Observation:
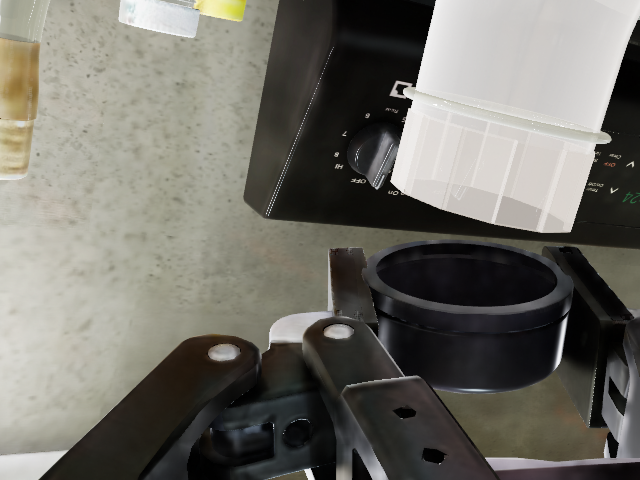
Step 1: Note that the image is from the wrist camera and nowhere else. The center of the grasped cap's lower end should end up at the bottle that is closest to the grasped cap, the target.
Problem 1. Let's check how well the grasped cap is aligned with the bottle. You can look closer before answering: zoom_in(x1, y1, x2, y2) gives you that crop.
zoom_in(300, 110, 640, 450)
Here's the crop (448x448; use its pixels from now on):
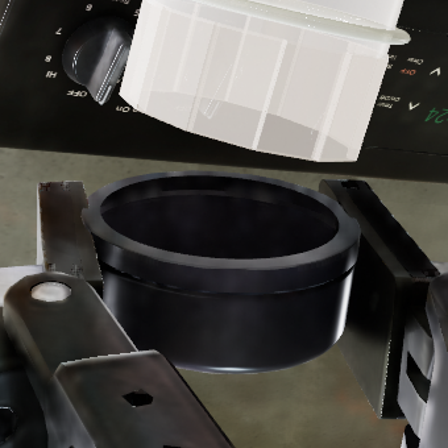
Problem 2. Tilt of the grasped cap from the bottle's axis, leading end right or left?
left
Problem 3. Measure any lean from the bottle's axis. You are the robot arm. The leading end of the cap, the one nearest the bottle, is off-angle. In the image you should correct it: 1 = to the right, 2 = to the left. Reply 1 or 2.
1
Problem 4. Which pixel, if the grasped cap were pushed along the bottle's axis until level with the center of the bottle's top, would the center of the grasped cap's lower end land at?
(243, 123)
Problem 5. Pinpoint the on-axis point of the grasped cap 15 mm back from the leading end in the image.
(212, 302)
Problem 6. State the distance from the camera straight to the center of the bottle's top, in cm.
15.3 cm
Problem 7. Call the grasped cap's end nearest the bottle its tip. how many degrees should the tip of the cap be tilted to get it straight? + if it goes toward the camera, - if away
-6°
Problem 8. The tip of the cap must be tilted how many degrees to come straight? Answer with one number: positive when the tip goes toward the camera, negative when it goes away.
-6°
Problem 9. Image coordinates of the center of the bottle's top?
(238, 122)
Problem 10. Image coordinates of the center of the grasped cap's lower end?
(217, 212)
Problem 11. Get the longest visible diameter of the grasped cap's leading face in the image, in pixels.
281 px
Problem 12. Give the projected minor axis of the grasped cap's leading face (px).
97 px
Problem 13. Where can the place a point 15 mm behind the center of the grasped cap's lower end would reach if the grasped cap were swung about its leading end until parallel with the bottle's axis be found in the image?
(192, 302)
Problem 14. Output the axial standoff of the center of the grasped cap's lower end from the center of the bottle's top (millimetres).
14.1 mm
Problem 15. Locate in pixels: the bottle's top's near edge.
(231, 144)
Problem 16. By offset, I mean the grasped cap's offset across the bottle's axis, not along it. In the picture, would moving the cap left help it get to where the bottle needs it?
Yes
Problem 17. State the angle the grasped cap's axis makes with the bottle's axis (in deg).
13°
